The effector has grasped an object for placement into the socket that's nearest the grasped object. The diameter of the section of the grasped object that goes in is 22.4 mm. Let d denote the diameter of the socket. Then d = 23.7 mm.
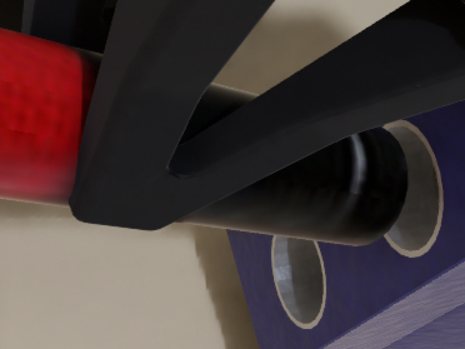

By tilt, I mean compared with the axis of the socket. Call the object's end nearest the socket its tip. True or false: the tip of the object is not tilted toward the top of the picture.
True
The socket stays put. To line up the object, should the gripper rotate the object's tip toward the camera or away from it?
Rotate the tip 18° toward the camera.
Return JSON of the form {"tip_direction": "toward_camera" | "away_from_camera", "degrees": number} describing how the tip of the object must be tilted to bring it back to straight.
{"tip_direction": "toward_camera", "degrees": 18}
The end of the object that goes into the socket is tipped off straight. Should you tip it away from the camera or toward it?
toward
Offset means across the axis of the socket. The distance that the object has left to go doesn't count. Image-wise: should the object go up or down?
Down
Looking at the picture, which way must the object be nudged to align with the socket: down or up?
Down
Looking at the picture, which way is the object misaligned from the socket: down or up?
Up
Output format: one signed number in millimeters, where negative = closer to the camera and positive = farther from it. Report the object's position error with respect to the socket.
-0.9
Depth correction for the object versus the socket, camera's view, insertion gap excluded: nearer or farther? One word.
farther
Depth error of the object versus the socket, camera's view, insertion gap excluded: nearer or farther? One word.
nearer
